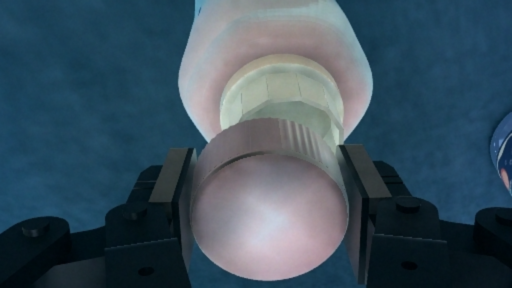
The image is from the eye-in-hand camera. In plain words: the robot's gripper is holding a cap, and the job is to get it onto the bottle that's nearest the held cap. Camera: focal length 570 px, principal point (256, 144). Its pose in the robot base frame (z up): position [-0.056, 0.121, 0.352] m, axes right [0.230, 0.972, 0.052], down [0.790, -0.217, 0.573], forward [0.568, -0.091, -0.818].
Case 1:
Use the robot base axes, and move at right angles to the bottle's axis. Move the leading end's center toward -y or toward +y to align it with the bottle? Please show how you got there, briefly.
Move to the right ≈ 7.1 mm, along [0.10, 0.99, 0.00]
Move away from the viewer ≈ -0.2 mm, along [0.99, -0.10, 0.00]
y: 7.1 × 0.99 + -0.2 × -0.1 = 7.0 mm
Answer: +y
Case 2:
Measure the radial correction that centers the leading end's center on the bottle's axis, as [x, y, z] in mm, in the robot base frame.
[0.5, 7.0, 0.0]
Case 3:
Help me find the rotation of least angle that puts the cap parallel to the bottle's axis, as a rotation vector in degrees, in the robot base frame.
[0, 6, 0]
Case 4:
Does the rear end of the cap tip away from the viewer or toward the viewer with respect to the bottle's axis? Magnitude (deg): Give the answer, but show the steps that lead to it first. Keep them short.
If it were straight, the cap would be seen about 39° from end-on
It's seen about 33° from end-on
Its rear end leans 39 - 33 = 6° toward the viewer, so its leading end points away from the viewer
Answer: Toward, 6°
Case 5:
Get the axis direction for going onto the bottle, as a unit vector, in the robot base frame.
[0.00, 0.00, -1.00]
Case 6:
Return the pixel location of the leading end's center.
(266, 182)
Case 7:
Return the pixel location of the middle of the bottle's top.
(286, 146)
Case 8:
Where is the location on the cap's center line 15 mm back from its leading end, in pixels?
(268, 215)
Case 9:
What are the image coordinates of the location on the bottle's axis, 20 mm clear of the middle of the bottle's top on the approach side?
(294, 190)
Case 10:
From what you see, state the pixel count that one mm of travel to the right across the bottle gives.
3.4
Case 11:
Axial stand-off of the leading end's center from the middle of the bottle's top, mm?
15.2 mm
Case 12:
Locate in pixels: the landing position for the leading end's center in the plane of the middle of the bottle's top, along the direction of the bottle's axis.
(263, 150)
